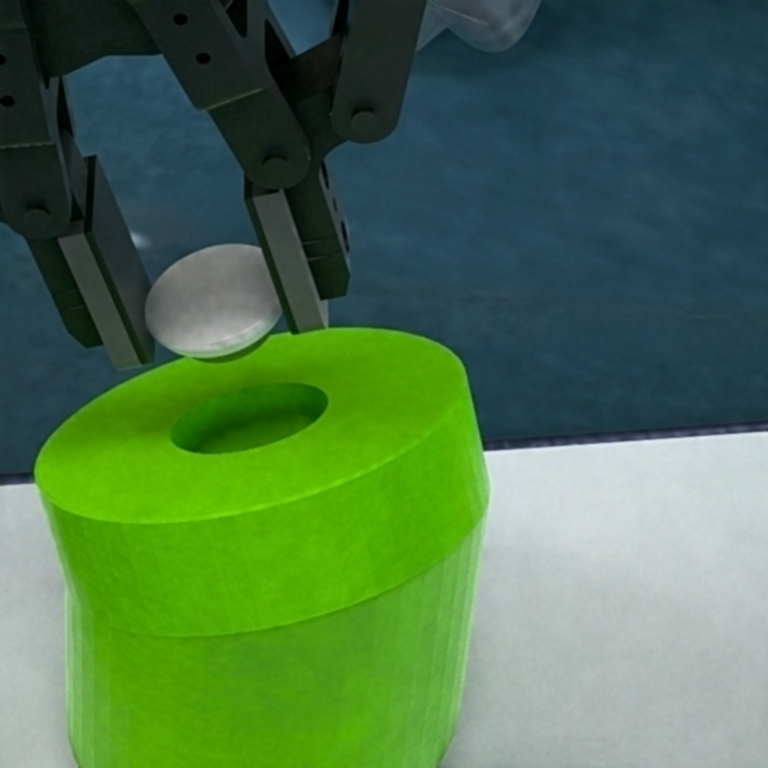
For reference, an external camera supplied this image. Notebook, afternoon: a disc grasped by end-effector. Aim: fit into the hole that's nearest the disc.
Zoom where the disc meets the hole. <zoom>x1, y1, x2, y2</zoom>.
<zoom>100, 180, 400, 480</zoom>
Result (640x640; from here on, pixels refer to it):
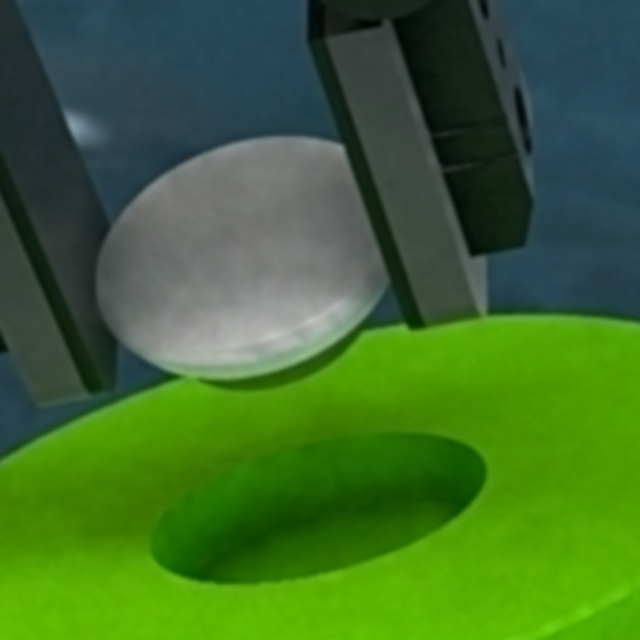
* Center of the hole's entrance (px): [318, 506]
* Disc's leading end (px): [272, 314]
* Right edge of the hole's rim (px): [486, 464]
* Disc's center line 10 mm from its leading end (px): [242, 236]
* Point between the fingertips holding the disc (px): [244, 244]
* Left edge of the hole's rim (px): [149, 549]
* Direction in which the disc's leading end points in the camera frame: [0.24, 0.68, 0.69]
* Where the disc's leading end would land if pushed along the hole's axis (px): [321, 508]
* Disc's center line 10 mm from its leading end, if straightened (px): [247, 213]
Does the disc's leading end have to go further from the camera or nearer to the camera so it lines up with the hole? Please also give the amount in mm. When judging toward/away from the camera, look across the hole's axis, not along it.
Further, 0.5 mm
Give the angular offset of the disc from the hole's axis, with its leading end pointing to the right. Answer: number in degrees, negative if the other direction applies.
5
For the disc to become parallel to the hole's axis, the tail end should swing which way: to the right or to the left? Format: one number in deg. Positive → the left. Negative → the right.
-5
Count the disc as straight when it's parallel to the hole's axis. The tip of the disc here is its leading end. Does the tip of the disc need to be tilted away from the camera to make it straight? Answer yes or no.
no
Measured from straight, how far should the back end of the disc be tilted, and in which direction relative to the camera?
22°, away from the camera
